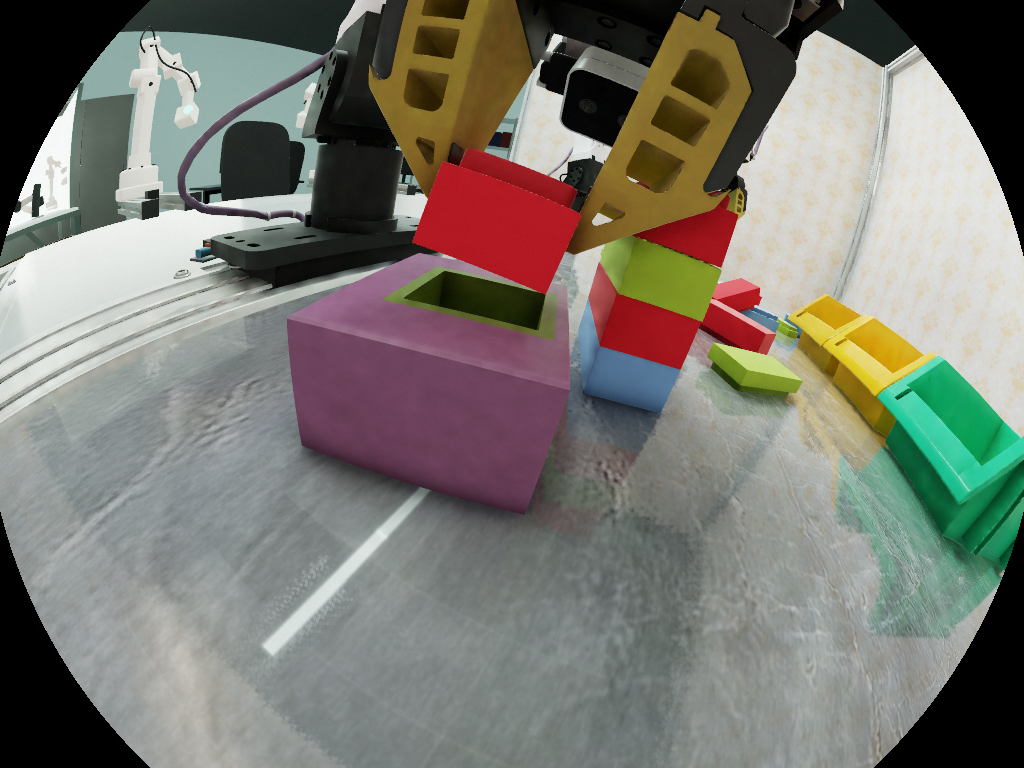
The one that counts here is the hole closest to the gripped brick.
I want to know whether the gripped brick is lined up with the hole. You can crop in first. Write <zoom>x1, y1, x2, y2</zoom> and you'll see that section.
<zoom>320, 140, 620, 440</zoom>
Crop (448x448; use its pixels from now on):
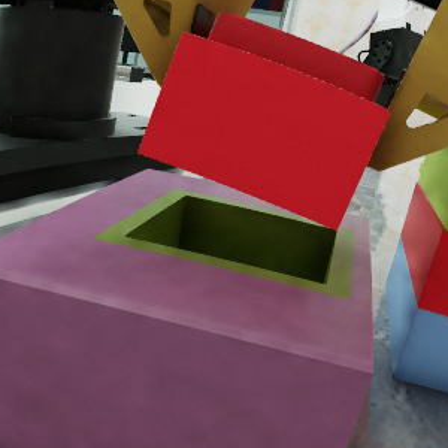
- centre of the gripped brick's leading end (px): (249, 180)
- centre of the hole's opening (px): (244, 231)
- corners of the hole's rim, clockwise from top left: (123, 236), (186, 195), (337, 230), (326, 284)
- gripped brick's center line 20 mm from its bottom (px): (294, 73)
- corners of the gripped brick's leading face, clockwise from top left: (136, 153), (187, 146), (333, 203), (337, 231)
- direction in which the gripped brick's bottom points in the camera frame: [-0.38, 0.83, 0.40]
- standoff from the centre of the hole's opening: 9 mm
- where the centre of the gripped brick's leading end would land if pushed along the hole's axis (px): (239, 230)
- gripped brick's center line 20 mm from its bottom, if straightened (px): (273, 66)
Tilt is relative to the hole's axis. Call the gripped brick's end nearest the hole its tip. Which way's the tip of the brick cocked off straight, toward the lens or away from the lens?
Toward
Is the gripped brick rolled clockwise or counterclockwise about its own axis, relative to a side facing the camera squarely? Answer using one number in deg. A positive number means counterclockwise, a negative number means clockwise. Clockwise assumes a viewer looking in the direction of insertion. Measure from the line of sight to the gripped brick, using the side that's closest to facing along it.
-5
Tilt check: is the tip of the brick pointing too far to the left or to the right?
left
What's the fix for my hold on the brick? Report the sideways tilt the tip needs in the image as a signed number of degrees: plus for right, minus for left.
10°
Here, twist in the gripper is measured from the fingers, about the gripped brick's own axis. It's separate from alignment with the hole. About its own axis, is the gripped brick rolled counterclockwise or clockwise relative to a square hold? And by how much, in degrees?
counterclockwise, 6 degrees
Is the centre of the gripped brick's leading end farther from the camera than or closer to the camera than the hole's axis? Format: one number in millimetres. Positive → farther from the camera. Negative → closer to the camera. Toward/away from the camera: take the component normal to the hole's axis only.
0
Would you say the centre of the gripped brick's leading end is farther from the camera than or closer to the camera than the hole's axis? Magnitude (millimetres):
0 mm
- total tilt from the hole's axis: 11 degrees
